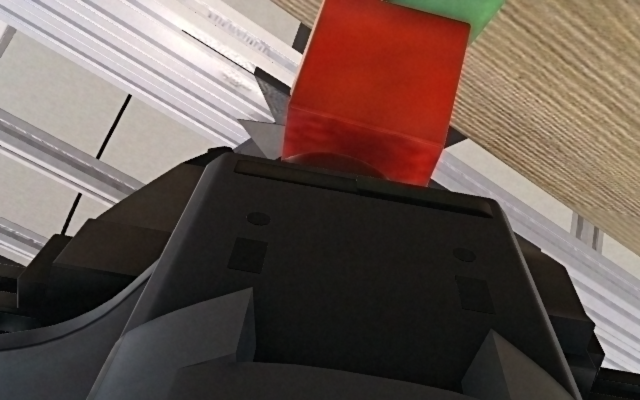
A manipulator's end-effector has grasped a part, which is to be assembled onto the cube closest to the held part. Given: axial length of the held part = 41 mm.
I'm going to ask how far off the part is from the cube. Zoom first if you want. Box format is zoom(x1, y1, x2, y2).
zoom(180, 0, 470, 290)
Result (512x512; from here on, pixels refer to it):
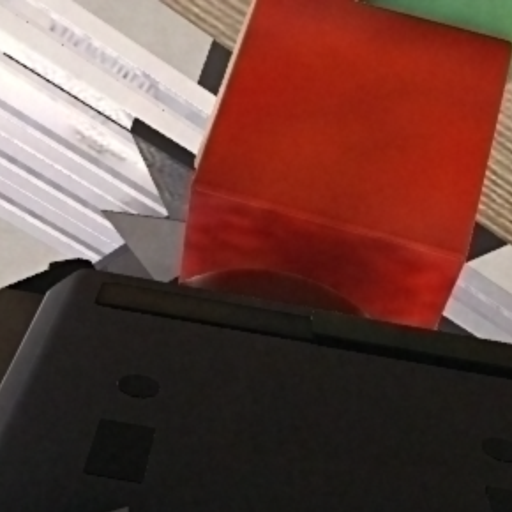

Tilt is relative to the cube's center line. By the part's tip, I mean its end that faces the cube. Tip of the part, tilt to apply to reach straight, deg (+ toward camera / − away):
18°

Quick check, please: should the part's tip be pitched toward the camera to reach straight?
Yes

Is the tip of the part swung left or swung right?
It's swung left.

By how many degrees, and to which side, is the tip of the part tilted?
6° to the left

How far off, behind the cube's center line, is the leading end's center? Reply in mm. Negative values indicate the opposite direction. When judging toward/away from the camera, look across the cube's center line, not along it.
1

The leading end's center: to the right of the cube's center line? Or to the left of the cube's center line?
left

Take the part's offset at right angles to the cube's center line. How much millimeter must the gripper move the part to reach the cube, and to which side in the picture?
3 mm to the right

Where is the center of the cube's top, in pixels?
x=308, y=296

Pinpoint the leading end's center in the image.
x=261, y=364

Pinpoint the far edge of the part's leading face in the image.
x=241, y=451

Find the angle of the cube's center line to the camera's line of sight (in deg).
60°

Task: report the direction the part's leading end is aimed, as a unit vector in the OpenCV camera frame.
[0.12, -0.70, 0.70]

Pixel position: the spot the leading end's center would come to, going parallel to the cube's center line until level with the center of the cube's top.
x=283, y=292

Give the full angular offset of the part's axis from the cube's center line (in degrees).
19°
